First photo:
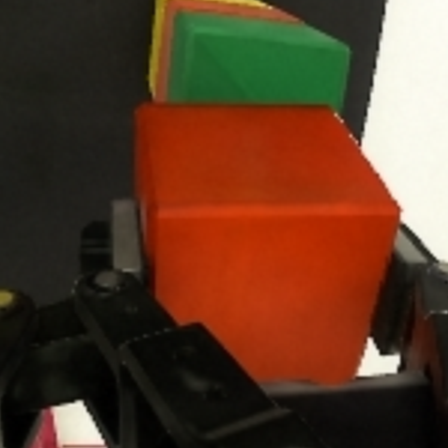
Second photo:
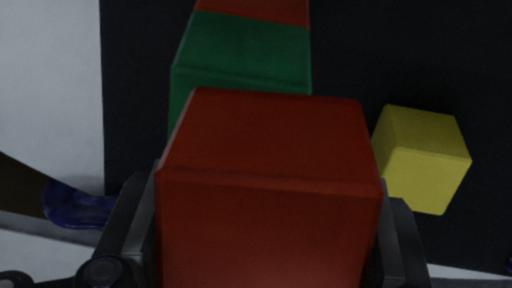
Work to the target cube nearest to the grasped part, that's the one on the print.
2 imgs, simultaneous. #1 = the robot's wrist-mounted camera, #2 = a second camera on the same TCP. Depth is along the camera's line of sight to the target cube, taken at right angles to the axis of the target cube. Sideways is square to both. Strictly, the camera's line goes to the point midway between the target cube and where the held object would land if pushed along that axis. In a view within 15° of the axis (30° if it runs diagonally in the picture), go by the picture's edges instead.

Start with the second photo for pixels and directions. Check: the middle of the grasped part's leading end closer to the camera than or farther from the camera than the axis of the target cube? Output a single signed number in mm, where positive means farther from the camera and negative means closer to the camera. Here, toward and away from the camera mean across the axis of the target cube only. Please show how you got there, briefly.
The second photo: leading end at (270, 163), target cube at (233, 135)
The first photo: leading end at (230, 189), target cube at (263, 118)
Let g be the gap along the axis, d the offset away from the second photo's camera, and s the offset to the right in the second photo
s ≈ 13.7 mm
In the second photo it looks 6.8 mm out along the axis: 0.6 g + 0.8 d - 0.05 s = 6.8
In the first photo it looks 8.9 mm out along the axis: 0.33 g - 0.68 d - 0.65 s = 8.9
Solving: g = 28.8 mm, d = -12.2 mm
Answer: -12.2

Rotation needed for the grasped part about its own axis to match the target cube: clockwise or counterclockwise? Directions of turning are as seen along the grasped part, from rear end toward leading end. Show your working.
Across its leading end, its midline runs from (192, 157) to (348, 170)
Matched to the target cube, that would run from (193, 151) to (346, 176)
So it's rolled about 5° counterclockwise
Answer: Clockwise

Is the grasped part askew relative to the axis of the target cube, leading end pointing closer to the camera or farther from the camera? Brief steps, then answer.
If it were straight, the grasped part would be seen about 40° from end-on
It's seen about 30° from end-on
Its rear end leans 40 - 30 = 10° closer to the camera, so its leading end points farther from the camera
Answer: Farther
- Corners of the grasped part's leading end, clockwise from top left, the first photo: (136, 101), (332, 103), (306, 263), (135, 267)
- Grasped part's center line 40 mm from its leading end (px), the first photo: (257, 283)
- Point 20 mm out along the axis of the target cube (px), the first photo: (278, 137)
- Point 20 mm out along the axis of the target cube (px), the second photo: (227, 170)
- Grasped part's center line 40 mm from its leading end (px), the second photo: (264, 244)
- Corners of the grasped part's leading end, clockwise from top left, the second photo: (193, 84), (360, 97), (337, 233), (192, 220)
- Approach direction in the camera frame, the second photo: [0.07, -0.61, 0.79]
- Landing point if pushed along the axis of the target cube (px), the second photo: (274, 112)
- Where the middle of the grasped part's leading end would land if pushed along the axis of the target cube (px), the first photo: (214, 155)
